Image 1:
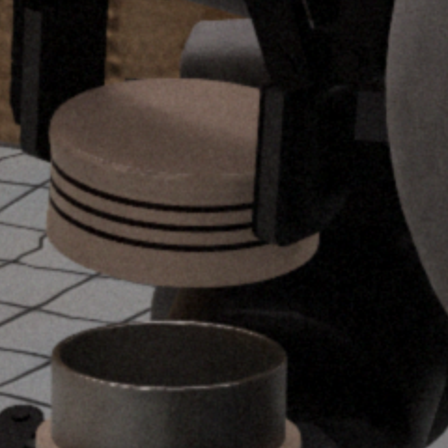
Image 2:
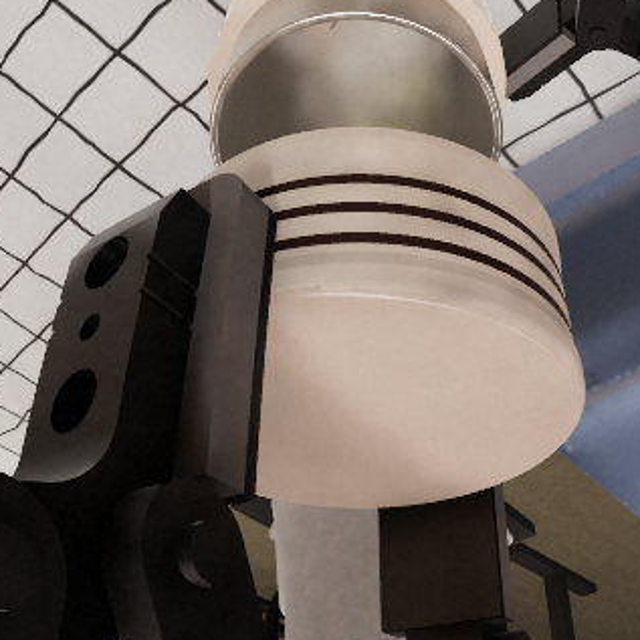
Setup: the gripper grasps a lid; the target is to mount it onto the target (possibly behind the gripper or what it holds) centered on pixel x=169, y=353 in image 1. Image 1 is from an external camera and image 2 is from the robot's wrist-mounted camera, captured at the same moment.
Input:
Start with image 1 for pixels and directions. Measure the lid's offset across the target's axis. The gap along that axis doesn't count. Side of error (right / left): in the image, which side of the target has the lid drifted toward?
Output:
Right

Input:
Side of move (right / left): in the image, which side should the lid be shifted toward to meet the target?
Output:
Left

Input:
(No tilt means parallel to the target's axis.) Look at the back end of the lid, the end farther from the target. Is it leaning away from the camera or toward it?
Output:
Toward it

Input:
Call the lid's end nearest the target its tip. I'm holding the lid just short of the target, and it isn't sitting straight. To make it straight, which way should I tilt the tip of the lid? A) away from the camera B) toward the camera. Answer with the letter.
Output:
B

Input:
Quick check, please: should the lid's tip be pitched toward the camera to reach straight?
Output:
Yes

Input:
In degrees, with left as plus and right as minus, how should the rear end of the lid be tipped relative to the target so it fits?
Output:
+2°

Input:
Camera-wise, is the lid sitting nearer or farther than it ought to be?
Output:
nearer
